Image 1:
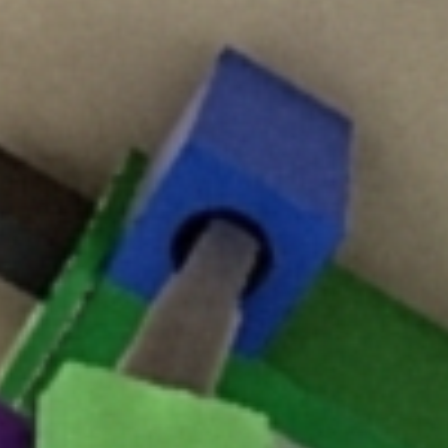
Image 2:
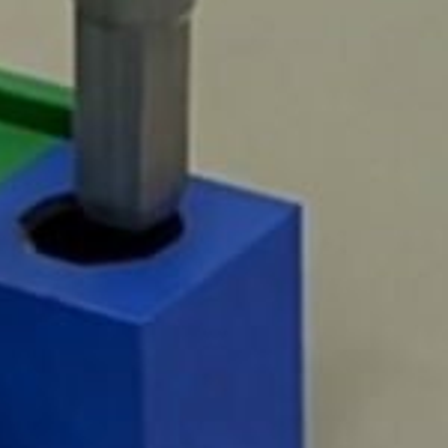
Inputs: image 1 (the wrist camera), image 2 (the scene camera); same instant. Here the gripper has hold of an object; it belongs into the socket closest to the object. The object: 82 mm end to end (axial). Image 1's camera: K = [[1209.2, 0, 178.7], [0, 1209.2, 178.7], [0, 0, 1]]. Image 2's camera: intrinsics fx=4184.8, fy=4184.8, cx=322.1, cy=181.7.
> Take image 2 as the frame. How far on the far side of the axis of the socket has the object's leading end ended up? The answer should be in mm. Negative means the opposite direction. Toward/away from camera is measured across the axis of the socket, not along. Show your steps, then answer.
Image 2: leading end at (130,217), socket at (100,225)
Image 1: leading end at (227,242), socket at (221,255)
Let g be the gap along the axis, d the offset away from image 2's camera, and s the offset to the right in image 2
s ≈ 2.9 mm
In image 2 it looks 0.7 mm out along the axis: 0.89 g + 0.45 d = 0.7
In image 1 it looks 0.5 mm across the axis (right is positive): -0.95 d - 0.31 s = 0.5
Solving: g = 1.5 mm, d = -1.5 mm
So: -1.5
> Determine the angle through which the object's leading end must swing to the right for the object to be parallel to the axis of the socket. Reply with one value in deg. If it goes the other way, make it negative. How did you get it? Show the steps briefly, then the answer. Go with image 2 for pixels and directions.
Leading end at (130,217)
20 mm back along its center line: (132,17)
If it were straight, that would be at (125,23)
The difference has a component of 7.0 px to the right
At about 10.86 px/mm, that's 7.0 / 10.86 = 0.6 mm
Its tail end leans asin(0.6 / 20) = 2° that way, so its leading end points to the left
So: +2
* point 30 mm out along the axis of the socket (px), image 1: (194,356)
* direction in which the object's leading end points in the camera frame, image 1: [0.22, -0.36, 0.91]
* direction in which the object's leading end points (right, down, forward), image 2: [-0.03, 0.92, 0.38]
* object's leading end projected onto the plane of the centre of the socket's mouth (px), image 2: (130,231)
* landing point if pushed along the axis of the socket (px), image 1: (229,238)
